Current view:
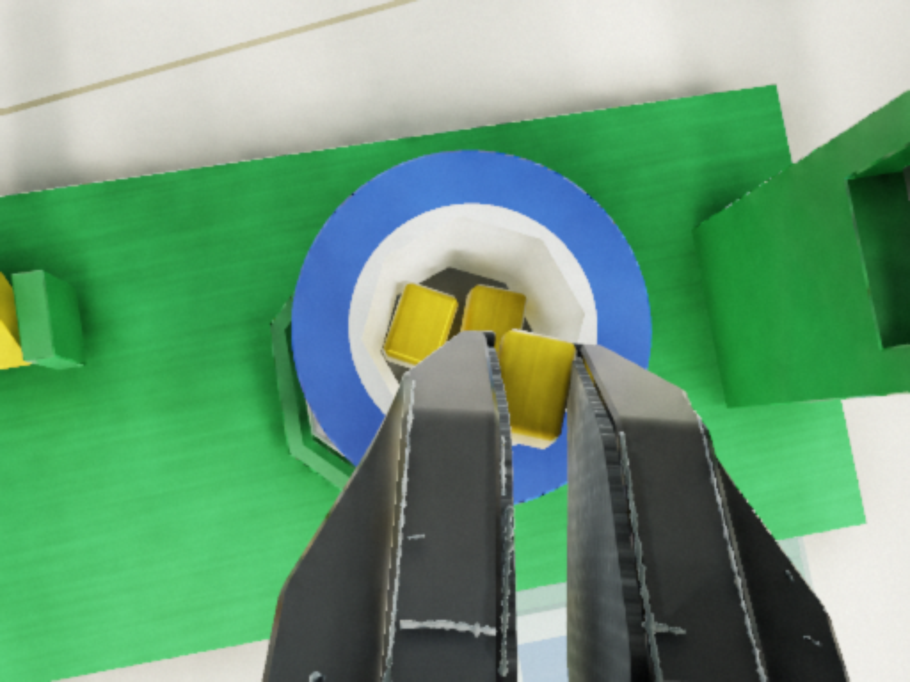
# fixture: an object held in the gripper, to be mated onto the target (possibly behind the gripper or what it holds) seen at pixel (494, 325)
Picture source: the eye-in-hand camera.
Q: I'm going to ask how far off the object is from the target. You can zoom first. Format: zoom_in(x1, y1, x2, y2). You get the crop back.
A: zoom_in(350, 220, 770, 640)
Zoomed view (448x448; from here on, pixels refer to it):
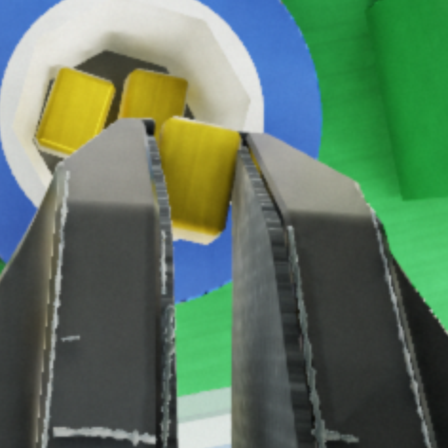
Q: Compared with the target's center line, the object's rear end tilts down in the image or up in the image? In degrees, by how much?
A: Up, 8°
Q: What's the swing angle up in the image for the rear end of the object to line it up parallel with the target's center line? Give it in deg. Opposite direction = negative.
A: -8
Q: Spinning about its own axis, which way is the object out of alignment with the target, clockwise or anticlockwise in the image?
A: It's out clockwise.
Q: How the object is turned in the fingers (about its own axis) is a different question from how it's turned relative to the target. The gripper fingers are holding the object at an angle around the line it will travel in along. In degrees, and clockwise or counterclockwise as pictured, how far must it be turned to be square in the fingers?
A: 9 degrees, counterclockwise
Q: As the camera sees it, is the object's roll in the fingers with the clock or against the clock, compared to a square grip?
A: with the clock
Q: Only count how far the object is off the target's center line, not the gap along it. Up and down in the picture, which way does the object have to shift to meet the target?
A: Up
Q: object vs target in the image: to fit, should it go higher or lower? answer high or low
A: high
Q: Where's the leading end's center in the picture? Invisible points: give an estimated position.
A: [187, 188]
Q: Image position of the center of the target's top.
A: [154, 112]
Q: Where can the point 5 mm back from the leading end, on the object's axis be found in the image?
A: [191, 179]
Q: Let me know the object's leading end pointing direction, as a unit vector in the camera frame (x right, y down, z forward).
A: [-0.02, 0.23, 0.97]
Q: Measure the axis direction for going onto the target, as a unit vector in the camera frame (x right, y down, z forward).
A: [-0.09, 0.10, 0.99]
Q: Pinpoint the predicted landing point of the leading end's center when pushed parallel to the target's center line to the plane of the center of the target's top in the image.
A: [155, 197]
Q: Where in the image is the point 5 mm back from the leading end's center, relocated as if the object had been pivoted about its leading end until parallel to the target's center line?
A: [195, 186]
